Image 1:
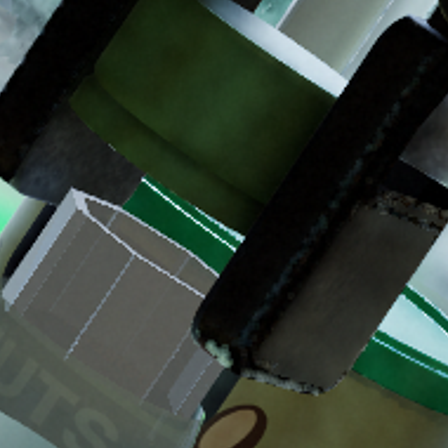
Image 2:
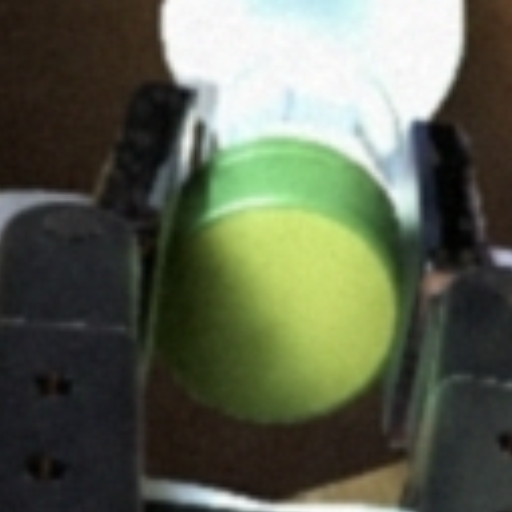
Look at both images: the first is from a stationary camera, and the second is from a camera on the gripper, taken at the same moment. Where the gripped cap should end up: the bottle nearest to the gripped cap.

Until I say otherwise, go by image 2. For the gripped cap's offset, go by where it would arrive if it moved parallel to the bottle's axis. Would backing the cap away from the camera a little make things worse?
Yes

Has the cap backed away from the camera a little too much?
Yes

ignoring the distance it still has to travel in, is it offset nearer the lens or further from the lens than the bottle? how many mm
further from the lens, 1.7 mm

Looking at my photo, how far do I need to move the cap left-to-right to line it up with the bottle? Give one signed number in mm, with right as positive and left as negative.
+1.6 mm

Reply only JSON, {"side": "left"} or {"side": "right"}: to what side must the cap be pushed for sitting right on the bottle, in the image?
{"side": "right"}

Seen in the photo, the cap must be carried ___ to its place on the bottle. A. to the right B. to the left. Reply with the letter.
A
